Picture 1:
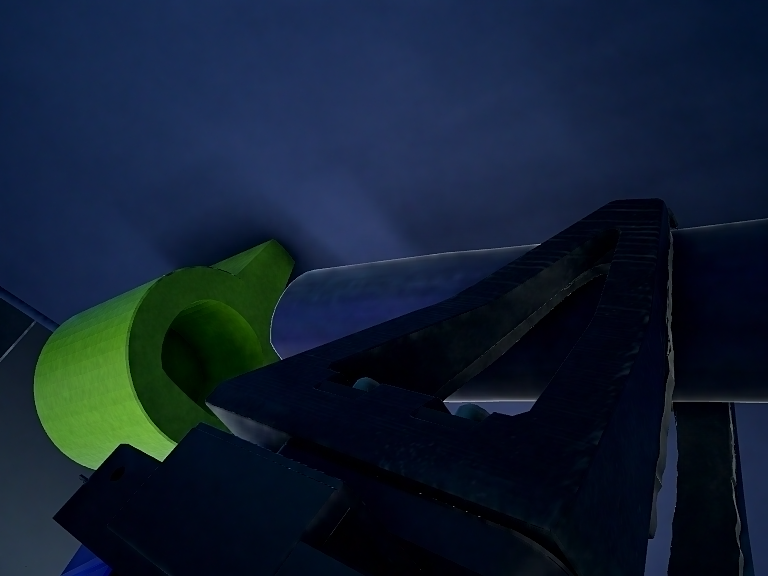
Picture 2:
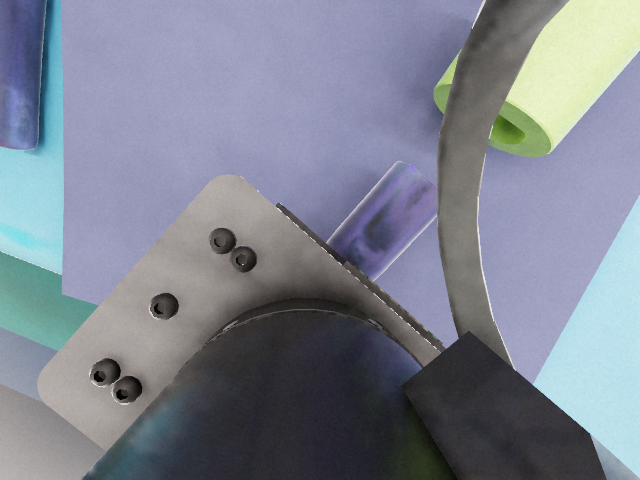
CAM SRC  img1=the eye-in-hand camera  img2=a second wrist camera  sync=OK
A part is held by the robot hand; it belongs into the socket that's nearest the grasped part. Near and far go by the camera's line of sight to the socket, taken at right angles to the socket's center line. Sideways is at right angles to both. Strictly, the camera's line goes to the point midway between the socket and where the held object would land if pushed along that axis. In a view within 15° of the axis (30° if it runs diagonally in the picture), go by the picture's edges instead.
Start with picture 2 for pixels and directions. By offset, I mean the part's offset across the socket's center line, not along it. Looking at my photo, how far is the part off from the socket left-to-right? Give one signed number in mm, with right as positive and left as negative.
-7.1 mm
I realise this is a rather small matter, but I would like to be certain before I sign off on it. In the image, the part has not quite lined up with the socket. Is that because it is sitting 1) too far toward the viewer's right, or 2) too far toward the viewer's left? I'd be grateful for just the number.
2
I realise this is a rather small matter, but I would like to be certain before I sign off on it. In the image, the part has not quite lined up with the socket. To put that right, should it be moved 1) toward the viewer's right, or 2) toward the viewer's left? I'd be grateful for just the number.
1
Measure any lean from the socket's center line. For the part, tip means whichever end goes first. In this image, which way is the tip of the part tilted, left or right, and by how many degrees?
Right, 6.0 degrees
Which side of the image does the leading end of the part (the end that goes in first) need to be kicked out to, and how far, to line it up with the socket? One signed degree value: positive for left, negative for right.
6.0°
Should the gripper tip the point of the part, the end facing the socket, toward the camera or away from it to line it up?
Toward the camera
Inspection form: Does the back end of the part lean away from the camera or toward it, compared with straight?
The back end leans 6.9° toward the camera.
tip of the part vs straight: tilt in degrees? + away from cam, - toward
+6.9°
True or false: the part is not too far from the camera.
False
